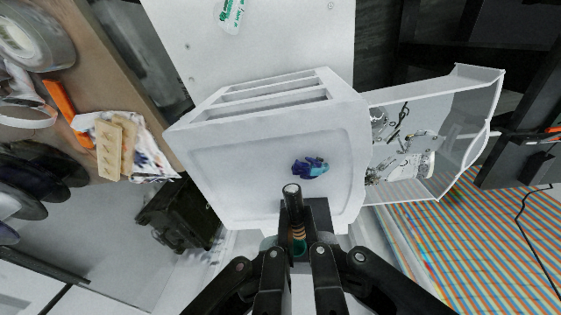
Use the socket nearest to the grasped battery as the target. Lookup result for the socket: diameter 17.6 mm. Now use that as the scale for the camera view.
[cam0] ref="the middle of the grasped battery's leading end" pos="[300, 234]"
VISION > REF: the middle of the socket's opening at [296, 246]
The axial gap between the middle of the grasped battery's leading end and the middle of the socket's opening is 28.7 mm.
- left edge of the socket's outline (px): [287, 247]
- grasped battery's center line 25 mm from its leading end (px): [296, 213]
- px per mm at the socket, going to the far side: 1.0
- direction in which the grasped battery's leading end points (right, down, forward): [0.18, 0.87, 0.46]
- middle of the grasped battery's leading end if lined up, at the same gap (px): [292, 230]
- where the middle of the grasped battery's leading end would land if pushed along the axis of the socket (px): [302, 249]
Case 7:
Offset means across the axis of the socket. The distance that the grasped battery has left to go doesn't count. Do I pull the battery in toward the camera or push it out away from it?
Push it out away from the camera, 4.4 mm.
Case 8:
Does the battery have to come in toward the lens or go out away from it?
out
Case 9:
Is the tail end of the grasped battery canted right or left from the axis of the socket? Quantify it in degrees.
1° left
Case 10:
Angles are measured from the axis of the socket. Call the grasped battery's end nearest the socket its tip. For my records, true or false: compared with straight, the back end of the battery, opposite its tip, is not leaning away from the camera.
False
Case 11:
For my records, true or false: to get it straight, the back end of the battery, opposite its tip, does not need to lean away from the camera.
True
